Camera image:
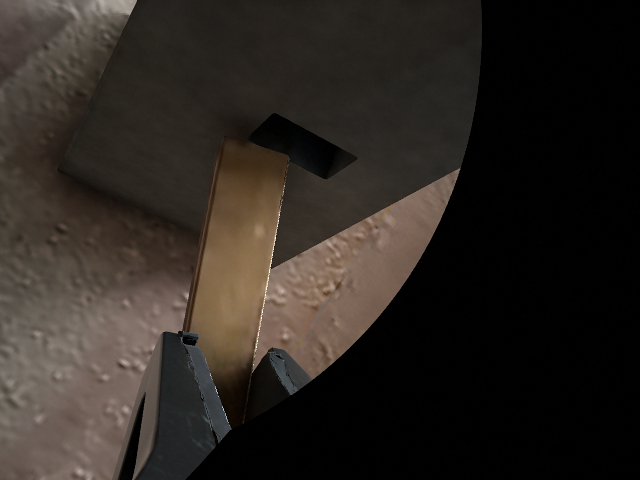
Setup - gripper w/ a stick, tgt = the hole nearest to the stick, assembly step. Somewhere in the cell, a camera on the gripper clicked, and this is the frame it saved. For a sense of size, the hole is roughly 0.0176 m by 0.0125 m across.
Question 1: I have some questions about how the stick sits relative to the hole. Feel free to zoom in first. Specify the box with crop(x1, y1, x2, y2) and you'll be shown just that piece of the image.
crop(90, 0, 480, 390)
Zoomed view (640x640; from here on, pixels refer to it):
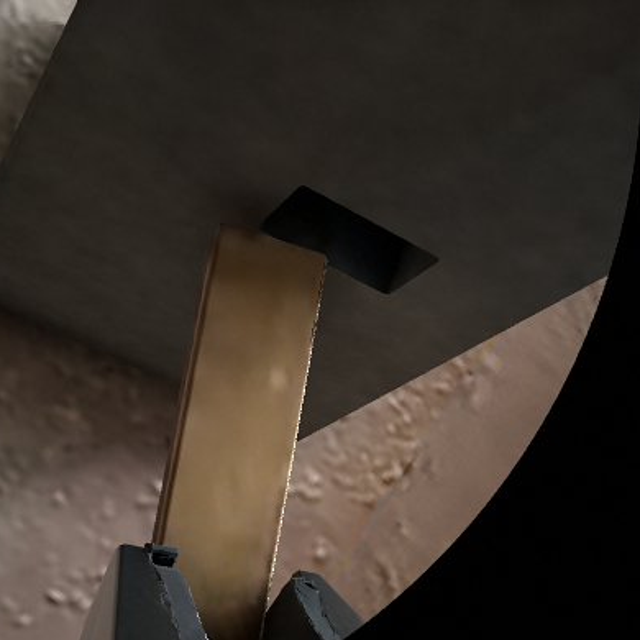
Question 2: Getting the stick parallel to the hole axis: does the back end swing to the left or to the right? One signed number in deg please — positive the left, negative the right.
+9
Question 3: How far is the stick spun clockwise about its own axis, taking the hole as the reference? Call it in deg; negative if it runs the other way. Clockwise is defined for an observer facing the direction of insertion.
-8
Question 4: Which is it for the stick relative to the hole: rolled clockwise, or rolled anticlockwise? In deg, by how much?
anticlockwise, 8°
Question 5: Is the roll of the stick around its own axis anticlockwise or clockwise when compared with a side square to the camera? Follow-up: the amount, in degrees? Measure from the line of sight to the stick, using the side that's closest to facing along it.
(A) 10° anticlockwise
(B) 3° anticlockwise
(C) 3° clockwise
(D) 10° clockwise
D
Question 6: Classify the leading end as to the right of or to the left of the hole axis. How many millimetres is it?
left, 8 mm
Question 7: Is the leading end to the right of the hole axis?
no
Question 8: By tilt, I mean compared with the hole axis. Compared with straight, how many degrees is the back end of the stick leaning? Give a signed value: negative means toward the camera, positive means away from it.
+4°
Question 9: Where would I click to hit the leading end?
(267, 246)
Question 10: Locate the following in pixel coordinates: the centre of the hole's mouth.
(347, 243)
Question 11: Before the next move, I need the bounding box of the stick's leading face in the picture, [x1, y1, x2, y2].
[206, 219, 329, 271]
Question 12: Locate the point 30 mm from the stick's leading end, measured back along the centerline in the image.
(222, 509)
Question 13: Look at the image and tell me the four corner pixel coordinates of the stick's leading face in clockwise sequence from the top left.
(220, 219), (329, 248), (311, 271), (206, 244)
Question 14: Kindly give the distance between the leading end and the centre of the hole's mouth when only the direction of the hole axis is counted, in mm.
3 mm
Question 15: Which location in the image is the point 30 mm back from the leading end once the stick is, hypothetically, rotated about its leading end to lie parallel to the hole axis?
(178, 493)
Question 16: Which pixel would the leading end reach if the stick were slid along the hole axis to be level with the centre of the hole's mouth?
(274, 226)
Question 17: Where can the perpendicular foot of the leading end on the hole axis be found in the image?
(340, 263)
